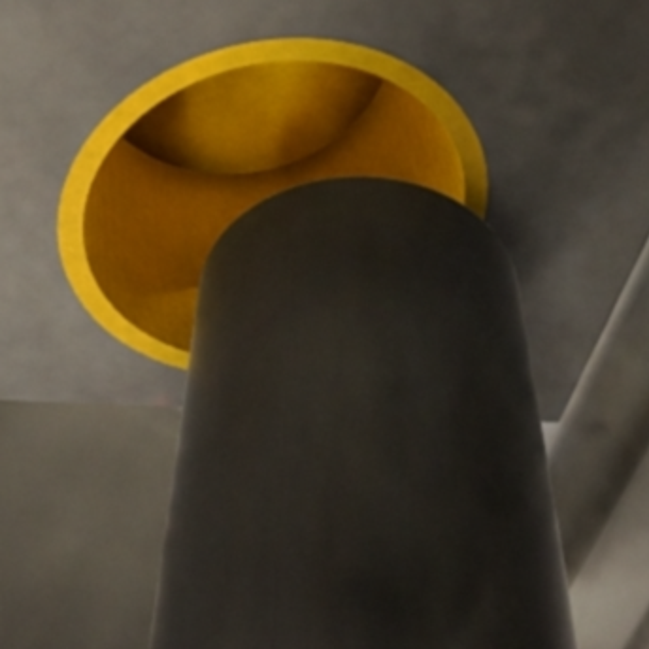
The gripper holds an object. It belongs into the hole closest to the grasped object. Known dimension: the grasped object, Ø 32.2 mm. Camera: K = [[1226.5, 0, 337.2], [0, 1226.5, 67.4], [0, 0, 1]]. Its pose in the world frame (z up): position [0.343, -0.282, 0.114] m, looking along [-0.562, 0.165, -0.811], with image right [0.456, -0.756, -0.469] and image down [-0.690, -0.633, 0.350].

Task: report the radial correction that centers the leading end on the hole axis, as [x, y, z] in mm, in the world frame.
[3.8, 8.5, 5.8]
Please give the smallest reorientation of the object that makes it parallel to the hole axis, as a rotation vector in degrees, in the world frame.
[9, 5, 2]
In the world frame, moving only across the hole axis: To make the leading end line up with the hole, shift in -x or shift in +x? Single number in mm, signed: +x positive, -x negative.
3.8
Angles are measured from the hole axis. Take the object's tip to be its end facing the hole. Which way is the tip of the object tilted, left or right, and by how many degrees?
Right, 10 degrees
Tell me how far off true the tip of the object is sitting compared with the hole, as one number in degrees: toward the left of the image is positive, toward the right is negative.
-10°
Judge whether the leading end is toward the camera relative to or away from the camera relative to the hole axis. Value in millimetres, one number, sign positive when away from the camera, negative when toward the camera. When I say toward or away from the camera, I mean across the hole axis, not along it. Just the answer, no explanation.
9.2
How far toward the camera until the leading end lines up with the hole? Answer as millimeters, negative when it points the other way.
9.2
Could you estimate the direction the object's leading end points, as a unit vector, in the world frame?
[-0.09, 0.48, -0.87]
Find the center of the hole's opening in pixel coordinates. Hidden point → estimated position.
(278, 222)
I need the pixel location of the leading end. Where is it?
(358, 294)
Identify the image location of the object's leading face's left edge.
(203, 313)
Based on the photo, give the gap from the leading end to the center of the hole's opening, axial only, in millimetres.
3.1 mm
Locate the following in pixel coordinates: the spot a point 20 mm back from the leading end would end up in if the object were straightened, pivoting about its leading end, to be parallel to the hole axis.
(401, 450)
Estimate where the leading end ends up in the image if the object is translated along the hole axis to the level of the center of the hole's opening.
(352, 273)
